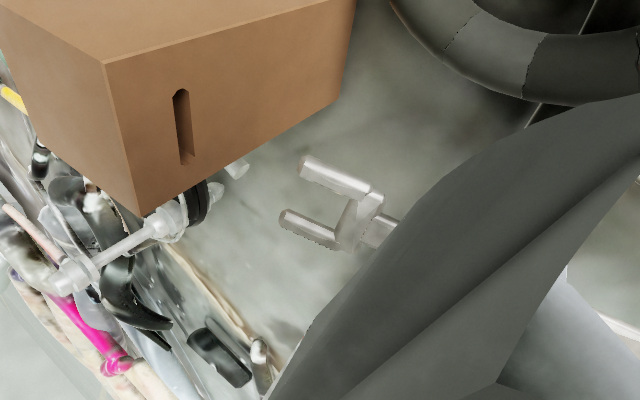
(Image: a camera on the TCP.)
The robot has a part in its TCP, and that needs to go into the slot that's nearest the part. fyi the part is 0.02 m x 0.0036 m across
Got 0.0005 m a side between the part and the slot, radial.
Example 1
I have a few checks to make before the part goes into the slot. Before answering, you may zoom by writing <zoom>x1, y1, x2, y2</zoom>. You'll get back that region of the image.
<zoom>120, 20, 450, 350</zoom>
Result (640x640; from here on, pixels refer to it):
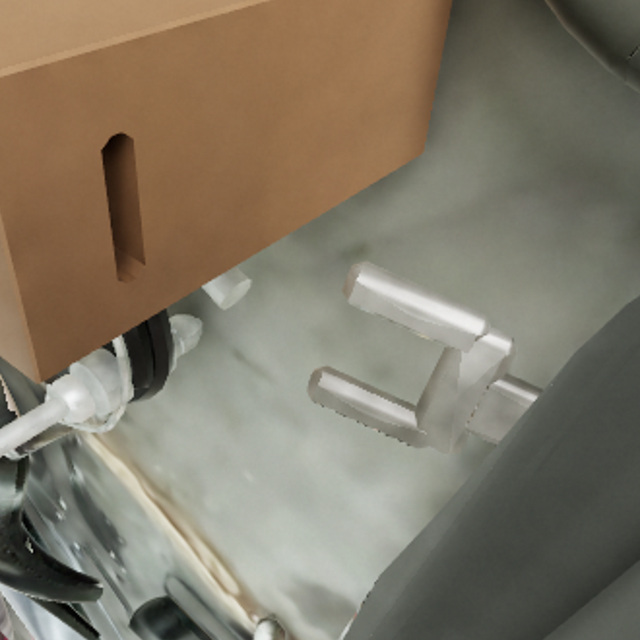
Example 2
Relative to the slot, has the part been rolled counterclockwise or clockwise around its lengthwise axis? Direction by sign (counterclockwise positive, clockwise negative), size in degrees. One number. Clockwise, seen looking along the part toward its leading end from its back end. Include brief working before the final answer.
Across its leading end, its midline runs from (304, 394) to (354, 258)
Matched to the slot, that would run from (309, 387) to (349, 265)
So it's rolled about 8° clockwise
=> -8
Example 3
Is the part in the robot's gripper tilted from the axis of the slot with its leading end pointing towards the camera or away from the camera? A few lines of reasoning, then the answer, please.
If it were straight, the part would be seen about 65° from end-on
It's seen about 84° from end-on
Its back end leans 84 - 65 = 19° away from the camera, so its leading end points towards the camera
=> Towards
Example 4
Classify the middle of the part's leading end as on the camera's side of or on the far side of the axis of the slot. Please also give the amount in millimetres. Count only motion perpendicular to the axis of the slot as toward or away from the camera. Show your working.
Leading end at (327, 331), slot at (125, 213)
Gap along the axis ≈ 30.2 mm
Pushed straight in, it lands at (139, 219)
Its miss has a component of 15.6 px away from the camera
Scale that way ≈ 5.69 px/mm
Offset = 15.6 / 5.69 = 2.7 mm
=> Far side, 2.7 mm
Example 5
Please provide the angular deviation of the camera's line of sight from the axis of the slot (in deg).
48°
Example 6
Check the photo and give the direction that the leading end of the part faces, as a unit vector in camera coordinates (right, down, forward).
[-0.91, -0.41, 0.02]
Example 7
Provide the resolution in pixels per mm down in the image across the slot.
8.2
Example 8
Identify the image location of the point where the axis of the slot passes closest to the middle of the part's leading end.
(317, 328)
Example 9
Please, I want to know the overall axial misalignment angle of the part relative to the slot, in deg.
20°
